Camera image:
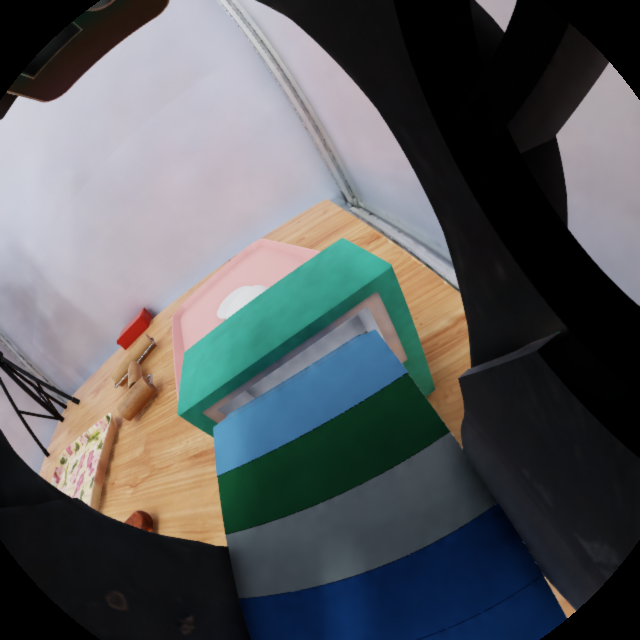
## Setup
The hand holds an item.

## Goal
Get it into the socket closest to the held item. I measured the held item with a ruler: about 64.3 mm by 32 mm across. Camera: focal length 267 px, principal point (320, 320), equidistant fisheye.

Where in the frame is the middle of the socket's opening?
(312, 387)
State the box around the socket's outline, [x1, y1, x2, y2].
[216, 305, 396, 444]
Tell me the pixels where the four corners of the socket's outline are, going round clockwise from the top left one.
(216, 409), (367, 305), (396, 362), (271, 444)
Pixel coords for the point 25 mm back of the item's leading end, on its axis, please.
(329, 454)
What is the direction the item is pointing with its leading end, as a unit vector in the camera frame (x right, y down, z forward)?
[-0.30, -0.54, 0.79]
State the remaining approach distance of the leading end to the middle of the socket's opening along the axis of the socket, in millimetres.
6.3 mm
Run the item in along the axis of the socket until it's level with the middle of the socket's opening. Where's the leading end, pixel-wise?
(302, 384)
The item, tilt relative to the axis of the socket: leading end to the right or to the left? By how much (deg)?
3° right
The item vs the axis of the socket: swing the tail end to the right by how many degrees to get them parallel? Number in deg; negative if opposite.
+3
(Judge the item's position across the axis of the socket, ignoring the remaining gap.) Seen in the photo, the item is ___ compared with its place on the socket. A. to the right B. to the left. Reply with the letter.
B
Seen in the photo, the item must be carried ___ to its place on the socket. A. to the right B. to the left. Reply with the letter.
A
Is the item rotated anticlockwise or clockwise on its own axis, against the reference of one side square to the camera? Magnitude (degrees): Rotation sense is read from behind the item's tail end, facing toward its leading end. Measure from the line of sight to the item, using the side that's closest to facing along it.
18° anticlockwise
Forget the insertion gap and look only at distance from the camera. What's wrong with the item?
Too close to the camera.
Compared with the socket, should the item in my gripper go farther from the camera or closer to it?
It should go farther from the camera.
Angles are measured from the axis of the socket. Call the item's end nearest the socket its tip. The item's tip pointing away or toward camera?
toward
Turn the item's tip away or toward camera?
away
